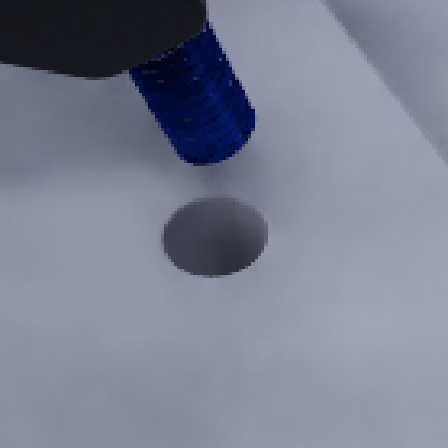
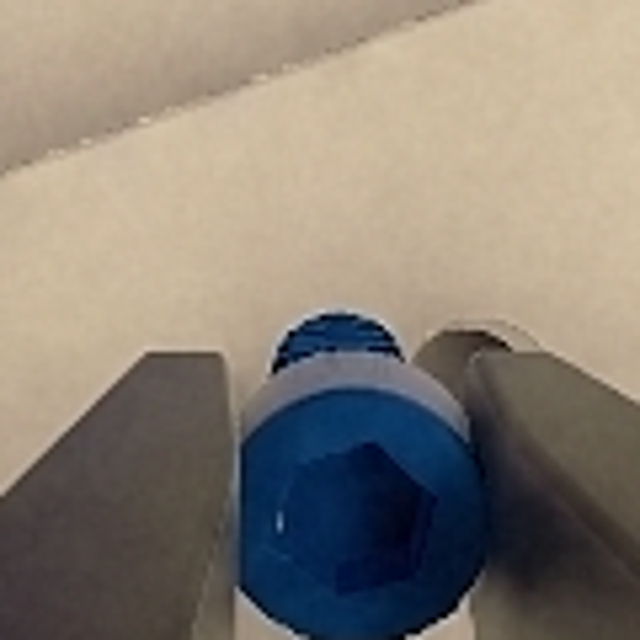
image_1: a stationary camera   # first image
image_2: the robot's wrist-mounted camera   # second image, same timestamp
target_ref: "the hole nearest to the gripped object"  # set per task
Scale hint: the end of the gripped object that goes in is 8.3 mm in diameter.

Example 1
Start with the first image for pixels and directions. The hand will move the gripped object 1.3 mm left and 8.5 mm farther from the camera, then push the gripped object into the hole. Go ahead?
No. That move goes the wrong way. Tilt the gripped object's back end 15° right, pivoting on its leading end. Move the gripped object 1.3 mm left and 8.5 mm closer to the camera. Then push it straight in.

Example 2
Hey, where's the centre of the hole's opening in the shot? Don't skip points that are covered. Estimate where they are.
(215, 234)

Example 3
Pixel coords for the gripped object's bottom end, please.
(214, 130)

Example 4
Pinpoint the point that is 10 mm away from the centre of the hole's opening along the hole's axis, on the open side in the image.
(203, 159)

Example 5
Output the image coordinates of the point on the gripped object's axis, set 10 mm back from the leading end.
(174, 56)

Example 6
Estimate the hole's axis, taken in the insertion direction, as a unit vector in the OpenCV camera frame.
[0.01, 0.63, 0.78]

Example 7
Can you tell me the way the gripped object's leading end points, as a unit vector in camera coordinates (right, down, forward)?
[0.26, 0.56, 0.79]

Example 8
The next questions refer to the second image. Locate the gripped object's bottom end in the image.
(339, 377)

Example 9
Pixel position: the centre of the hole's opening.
(480, 394)

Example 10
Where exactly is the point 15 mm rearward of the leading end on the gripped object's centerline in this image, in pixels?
(348, 446)

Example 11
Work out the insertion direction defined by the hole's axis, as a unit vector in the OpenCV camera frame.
[0.12, 0.14, 0.98]

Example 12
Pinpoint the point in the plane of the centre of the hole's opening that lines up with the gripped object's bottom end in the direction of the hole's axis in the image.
(338, 378)

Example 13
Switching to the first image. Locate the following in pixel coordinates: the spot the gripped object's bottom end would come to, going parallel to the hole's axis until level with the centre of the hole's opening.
(219, 163)
